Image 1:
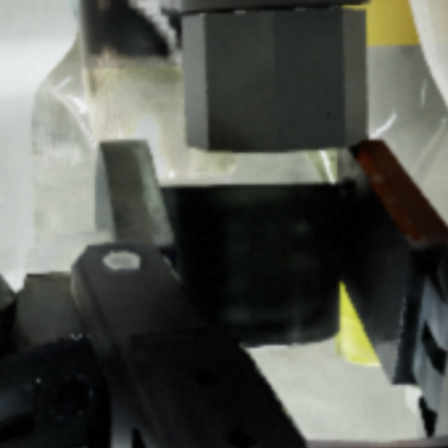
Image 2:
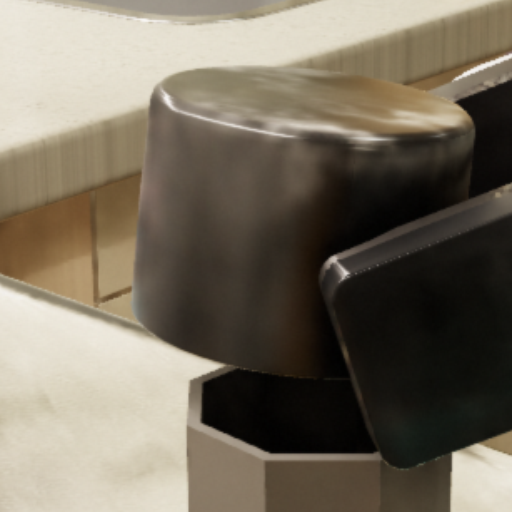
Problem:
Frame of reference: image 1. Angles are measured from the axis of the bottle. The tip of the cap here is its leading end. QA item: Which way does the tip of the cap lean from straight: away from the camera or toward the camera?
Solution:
The tip leans 7.4° away from the camera.
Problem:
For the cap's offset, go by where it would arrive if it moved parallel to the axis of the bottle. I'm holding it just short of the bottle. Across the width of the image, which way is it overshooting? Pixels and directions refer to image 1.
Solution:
To the left.
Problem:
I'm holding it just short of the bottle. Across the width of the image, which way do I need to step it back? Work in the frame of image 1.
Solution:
To the right.
